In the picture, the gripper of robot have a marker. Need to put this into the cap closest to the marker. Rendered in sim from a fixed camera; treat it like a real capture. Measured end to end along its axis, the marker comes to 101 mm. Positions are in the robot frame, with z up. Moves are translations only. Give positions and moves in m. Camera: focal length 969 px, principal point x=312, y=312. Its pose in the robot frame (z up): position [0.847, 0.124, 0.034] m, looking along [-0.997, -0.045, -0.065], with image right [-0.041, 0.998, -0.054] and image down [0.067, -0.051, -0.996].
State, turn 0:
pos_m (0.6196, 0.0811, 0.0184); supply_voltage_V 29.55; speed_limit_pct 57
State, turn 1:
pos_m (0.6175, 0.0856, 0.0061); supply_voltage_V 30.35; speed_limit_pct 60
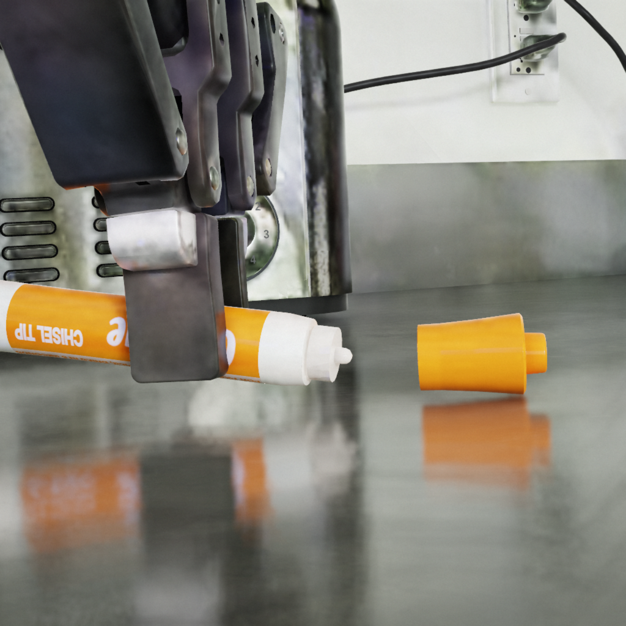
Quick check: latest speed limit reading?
60%

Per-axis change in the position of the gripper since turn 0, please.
(-0.0021, 0.0045, -0.0123)

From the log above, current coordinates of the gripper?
(0.6175, 0.0856, 0.0061)
